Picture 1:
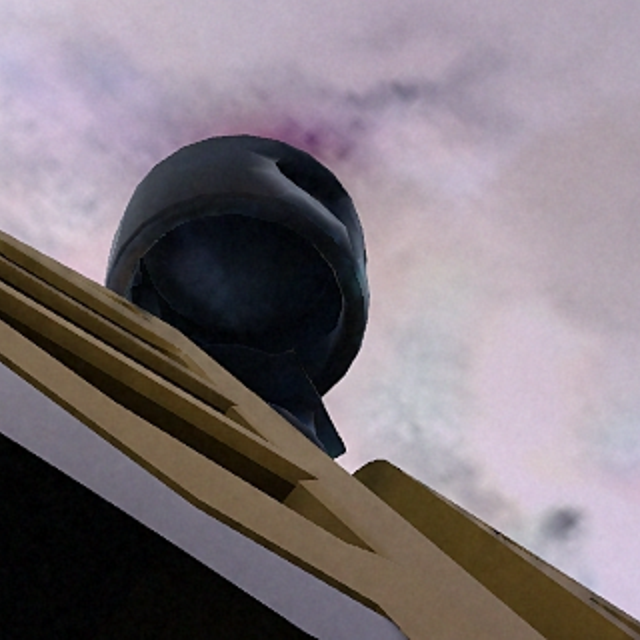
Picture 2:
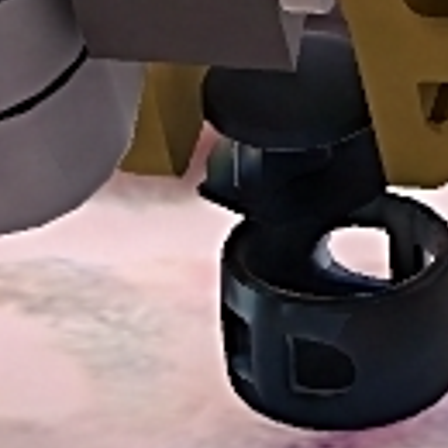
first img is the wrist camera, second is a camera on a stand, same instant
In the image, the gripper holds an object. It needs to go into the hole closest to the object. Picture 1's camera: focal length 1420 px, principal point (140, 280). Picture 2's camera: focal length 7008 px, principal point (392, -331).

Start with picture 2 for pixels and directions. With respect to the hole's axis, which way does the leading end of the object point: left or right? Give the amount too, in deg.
right, 1 degree
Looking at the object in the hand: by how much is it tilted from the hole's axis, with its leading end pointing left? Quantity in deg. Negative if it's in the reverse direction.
-1
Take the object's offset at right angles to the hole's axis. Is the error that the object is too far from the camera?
Yes
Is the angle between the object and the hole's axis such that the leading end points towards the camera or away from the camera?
away
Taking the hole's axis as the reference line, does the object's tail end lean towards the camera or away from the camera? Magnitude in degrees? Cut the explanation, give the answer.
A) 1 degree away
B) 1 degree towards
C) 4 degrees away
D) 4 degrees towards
D
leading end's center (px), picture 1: (224, 436)
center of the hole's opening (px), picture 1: (233, 317)
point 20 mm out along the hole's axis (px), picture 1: (213, 515)
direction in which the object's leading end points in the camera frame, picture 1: [0.07, -0.41, 0.91]
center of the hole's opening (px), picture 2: (338, 244)
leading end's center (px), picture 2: (301, 172)
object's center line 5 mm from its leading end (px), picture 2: (296, 112)
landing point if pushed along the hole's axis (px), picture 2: (302, 191)
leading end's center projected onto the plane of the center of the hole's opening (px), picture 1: (225, 423)
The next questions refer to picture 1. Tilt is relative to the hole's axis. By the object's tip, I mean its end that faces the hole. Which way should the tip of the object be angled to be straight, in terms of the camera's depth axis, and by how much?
Toward the camera, 3°
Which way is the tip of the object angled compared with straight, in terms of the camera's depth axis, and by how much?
Away from the camera, 3°
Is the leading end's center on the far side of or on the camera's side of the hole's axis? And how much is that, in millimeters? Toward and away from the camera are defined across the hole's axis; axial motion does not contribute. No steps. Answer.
far side, 7.7 mm
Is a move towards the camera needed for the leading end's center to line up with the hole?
yes
